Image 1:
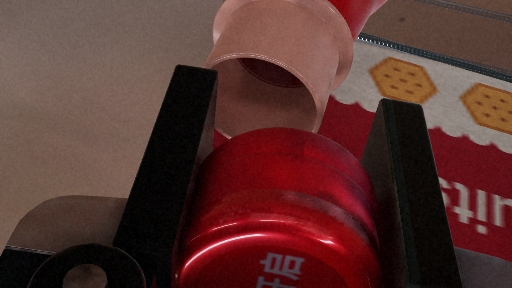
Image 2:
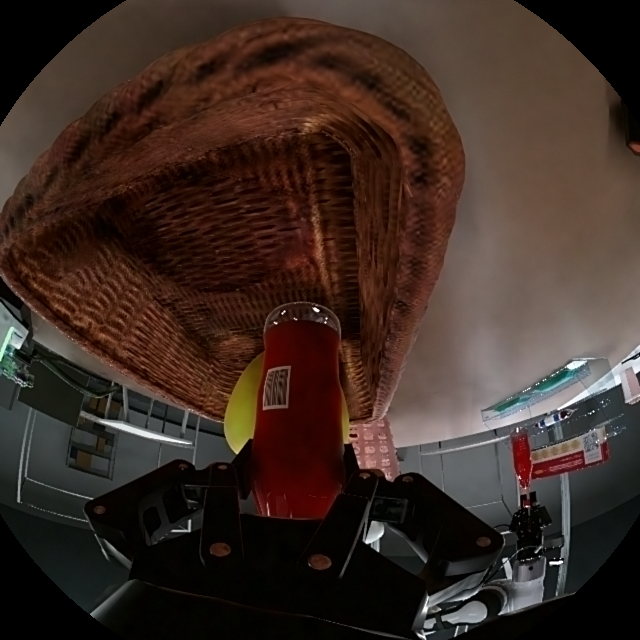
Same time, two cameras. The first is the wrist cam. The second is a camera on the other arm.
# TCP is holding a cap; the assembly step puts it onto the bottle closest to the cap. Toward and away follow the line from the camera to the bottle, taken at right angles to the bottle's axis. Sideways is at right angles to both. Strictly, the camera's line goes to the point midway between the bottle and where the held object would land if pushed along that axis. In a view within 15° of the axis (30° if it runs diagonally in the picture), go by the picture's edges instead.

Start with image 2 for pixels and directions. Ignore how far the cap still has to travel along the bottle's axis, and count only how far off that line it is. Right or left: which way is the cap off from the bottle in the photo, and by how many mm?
Right, 6.9 mm
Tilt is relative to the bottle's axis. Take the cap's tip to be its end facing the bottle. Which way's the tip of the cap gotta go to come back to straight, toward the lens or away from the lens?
Toward
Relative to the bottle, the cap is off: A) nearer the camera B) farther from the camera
A
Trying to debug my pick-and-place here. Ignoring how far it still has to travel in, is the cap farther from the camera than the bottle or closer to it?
Closer
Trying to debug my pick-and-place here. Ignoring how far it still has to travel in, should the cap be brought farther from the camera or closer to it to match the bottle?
Farther
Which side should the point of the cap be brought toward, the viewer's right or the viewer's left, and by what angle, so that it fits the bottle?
The viewer's left, 2.5°
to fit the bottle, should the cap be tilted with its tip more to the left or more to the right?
left
